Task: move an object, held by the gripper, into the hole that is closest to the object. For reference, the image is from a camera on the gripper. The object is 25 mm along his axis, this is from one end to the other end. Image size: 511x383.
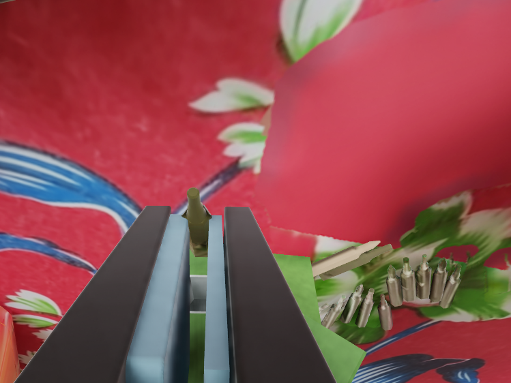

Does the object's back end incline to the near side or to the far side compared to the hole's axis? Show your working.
Leading end at x=201, y=248
20 mm back along its center line: x=195, y=206
If it were straight, that would be at x=196, y=190
The difference has a component of 15.4 px to the near side
At about 5.66 px/mm, that's 15.4 / 5.66 = 2.7 mm
Its back end leans asin(2.7 / 20) = 8° that way, so its leading end points to the far side
Final answer: Near side

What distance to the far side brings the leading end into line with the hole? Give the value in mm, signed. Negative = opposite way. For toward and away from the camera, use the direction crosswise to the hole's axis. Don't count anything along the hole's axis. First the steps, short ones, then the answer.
Leading end at x=201, y=248, hole at x=202, y=293
Gap along the axis ≈ 14.9 mm
Pushed straight in, it lands at x=204, y=277
Its miss has a component of 15.6 px to the far side
Scale that way ≈ 4.24 px/mm
Offset = 15.6 / 4.24 = 3.7 mm
Final answer: -3.7

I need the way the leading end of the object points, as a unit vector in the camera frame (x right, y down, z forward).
[0.03, 0.33, 0.94]
